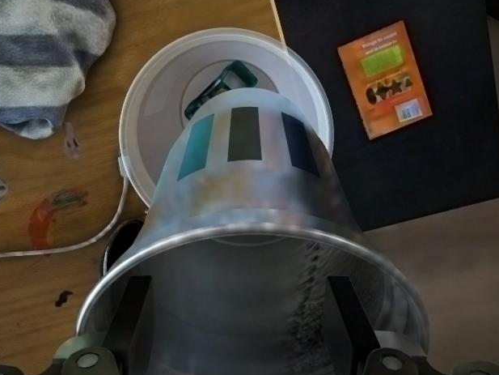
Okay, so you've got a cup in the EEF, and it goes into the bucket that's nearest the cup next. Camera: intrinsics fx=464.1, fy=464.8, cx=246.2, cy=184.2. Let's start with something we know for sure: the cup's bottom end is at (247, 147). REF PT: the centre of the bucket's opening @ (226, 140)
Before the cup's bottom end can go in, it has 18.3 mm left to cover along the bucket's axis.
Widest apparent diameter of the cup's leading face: 127 px
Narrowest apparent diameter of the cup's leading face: 112 px
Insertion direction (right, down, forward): [-0.01, -0.26, 0.97]
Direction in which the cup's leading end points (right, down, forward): [-0.02, -0.55, 0.84]
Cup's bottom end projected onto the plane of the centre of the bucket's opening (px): (247, 141)
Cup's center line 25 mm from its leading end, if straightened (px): (248, 157)
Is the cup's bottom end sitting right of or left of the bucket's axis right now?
Right
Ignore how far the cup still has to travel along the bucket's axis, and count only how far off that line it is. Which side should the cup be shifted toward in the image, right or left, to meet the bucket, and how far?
Left, 11.2 mm
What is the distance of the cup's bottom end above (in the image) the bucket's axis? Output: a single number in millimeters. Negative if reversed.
-0.2
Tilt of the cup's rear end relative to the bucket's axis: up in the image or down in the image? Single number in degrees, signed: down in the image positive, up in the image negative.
+18
